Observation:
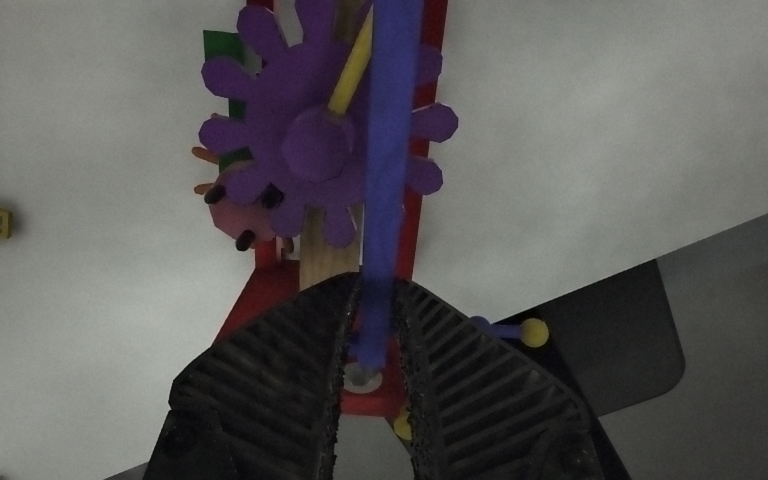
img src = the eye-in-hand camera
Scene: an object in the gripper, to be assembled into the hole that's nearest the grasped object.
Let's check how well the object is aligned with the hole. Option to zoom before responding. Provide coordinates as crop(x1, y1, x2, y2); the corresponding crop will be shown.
crop(270, 260, 460, 450)
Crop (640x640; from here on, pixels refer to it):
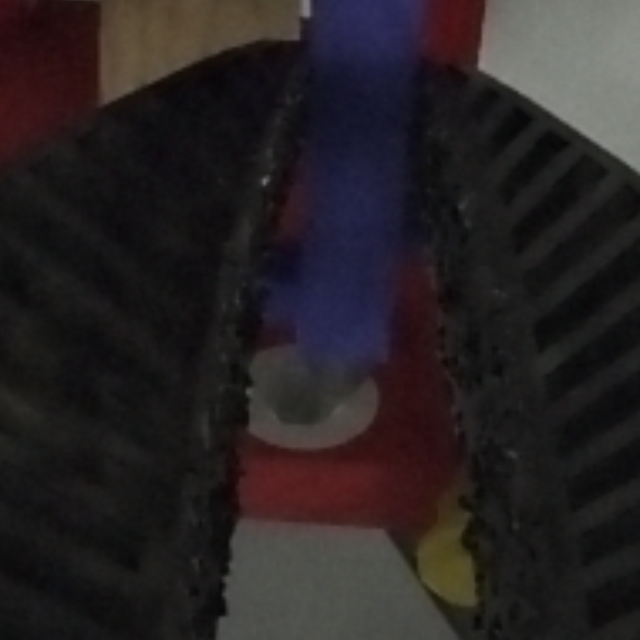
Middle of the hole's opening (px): (302, 396)
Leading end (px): (339, 378)
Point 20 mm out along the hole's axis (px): (317, 230)
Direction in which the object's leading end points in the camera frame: [-0.06, 0.78, 0.62]
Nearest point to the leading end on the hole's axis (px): (309, 320)
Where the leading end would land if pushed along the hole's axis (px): (331, 456)

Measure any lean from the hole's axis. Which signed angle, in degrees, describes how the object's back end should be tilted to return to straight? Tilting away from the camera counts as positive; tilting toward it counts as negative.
+14°

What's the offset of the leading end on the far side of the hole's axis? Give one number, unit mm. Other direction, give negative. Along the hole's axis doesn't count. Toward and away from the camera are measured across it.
-7.7

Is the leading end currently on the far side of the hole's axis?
No

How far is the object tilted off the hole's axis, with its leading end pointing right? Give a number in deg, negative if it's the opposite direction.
1
